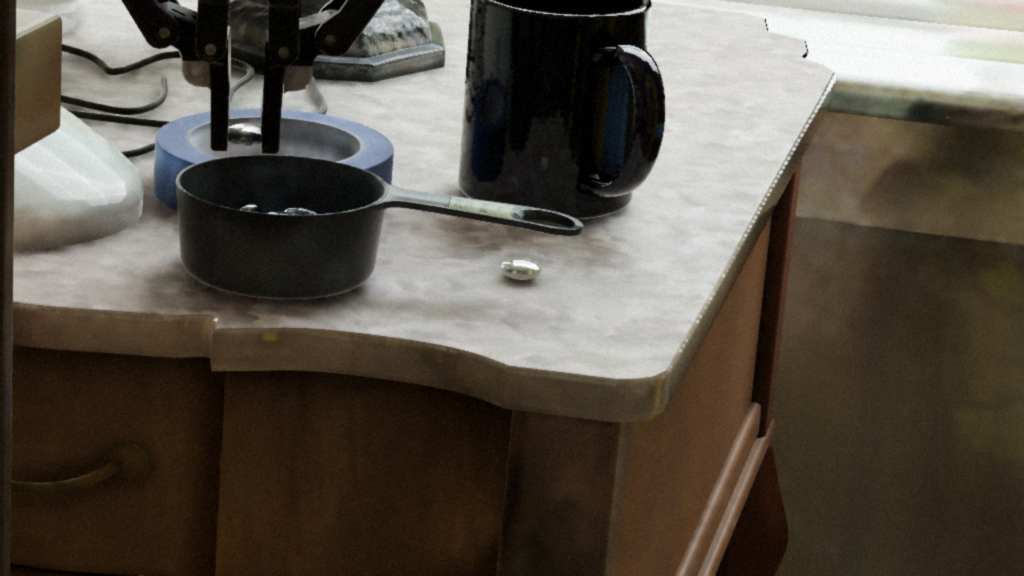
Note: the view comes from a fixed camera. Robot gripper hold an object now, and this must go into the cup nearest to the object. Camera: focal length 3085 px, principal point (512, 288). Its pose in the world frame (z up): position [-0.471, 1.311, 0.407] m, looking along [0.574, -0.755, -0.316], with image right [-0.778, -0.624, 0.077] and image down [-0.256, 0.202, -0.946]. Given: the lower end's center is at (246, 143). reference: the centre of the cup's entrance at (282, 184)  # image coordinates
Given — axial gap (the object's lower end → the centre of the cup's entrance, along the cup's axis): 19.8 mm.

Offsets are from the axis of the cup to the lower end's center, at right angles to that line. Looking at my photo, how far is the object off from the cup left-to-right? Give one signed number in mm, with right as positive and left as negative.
-16 mm

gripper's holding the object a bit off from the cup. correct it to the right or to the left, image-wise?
to the right

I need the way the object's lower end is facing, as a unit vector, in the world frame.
[-0.01, -0.01, -1.00]

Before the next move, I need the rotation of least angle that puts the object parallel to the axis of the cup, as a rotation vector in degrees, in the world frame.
[1, 0, 0]

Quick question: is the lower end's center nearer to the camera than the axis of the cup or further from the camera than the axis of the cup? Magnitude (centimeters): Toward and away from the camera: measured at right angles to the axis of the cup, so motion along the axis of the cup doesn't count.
Nearer, 1.2 cm

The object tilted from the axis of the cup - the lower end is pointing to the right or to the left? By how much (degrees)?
Right, 1 deg

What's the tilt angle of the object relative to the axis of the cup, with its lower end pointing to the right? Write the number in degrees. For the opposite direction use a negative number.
1

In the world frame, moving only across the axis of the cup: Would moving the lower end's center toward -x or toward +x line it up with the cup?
-x
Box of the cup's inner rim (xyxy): [180, 156, 384, 214]
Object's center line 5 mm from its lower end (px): (246, 131)
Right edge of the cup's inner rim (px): (384, 190)
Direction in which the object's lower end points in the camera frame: [-0.07, 0.95, 0.32]
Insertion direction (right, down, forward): [-0.08, 0.95, 0.32]
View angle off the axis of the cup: 73 deg
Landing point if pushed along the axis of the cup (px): (243, 190)
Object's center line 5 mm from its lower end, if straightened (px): (246, 131)
